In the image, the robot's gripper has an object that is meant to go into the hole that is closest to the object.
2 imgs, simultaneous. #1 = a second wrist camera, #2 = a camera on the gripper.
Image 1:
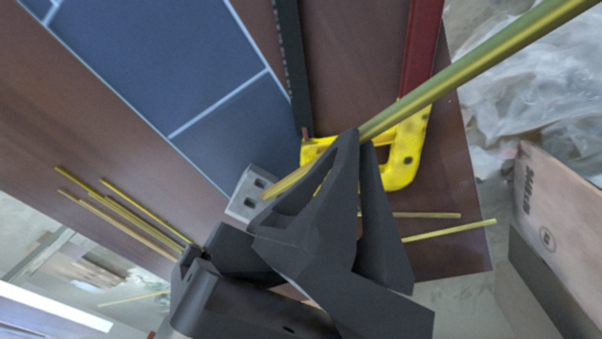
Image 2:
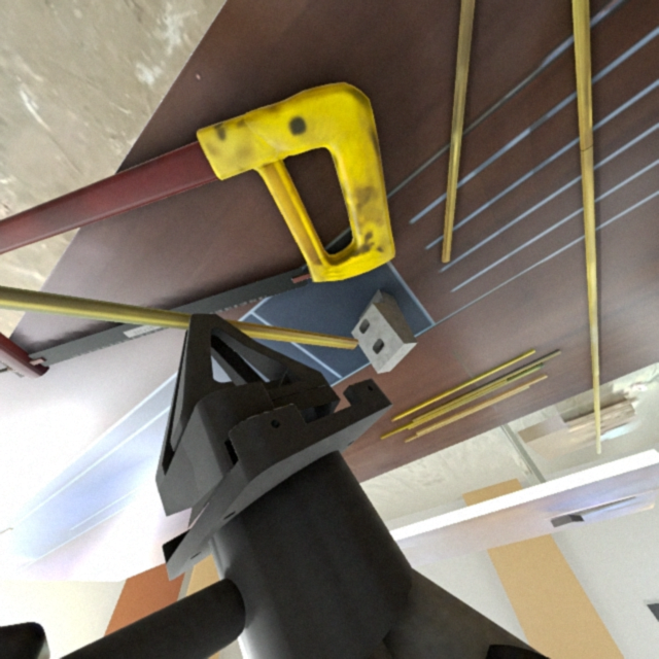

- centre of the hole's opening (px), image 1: [250, 203]
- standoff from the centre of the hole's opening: 33 mm
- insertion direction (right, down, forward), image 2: [0.79, -0.02, 0.61]
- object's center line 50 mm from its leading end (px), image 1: [290, 180]
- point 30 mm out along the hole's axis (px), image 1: [258, 196]
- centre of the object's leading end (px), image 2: [355, 344]
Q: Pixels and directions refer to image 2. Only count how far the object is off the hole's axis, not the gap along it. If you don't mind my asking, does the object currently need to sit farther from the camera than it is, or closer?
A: farther
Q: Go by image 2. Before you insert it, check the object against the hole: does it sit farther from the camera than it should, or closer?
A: Closer
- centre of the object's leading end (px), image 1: [264, 197]
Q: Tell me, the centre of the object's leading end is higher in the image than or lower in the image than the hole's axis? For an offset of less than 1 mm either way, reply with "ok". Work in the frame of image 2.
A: higher
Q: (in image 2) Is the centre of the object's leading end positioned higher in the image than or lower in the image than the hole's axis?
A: higher
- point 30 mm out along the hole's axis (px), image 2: [355, 348]
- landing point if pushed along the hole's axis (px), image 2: [380, 342]
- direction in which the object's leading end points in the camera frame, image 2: [0.79, 0.13, 0.61]
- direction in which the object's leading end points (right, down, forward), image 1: [-0.57, 0.38, 0.73]
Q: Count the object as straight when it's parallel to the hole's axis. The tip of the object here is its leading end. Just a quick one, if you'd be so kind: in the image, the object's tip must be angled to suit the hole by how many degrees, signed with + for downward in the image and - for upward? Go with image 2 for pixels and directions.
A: -9°
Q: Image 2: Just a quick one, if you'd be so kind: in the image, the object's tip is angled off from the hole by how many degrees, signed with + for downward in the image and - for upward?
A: +9°
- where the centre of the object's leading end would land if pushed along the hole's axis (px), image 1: [255, 204]
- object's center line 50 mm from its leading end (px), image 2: [307, 337]
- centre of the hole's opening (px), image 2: [378, 346]
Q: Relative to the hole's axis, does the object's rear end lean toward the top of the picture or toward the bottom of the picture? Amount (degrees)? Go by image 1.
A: up, 4 deg
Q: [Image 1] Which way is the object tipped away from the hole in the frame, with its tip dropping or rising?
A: dropping
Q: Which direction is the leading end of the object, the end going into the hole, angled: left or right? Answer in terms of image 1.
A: left
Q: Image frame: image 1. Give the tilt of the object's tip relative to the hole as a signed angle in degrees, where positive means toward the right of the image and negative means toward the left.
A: -8°
